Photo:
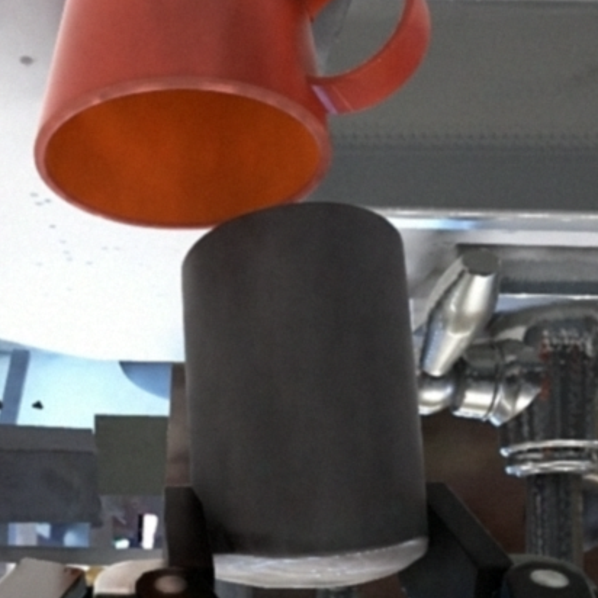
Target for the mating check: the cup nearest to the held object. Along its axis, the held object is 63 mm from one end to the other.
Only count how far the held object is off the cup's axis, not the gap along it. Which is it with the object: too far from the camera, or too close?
Too far from the camera, 3.4 mm.

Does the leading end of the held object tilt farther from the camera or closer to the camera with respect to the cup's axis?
farther

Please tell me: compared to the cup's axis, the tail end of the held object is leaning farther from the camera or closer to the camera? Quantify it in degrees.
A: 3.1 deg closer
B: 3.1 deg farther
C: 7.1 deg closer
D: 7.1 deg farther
C

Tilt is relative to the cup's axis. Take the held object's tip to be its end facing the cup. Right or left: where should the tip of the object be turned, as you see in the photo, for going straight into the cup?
right

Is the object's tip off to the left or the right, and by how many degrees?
The left, 4.1°
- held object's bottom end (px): x=289, y=262
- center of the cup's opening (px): x=181, y=169
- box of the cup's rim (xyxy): [45, 91, 319, 226]
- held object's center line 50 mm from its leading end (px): x=307, y=507
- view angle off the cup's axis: 62.8 deg
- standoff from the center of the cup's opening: 18.0 mm
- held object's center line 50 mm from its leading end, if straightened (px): x=286, y=513
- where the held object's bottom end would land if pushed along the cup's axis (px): x=290, y=174
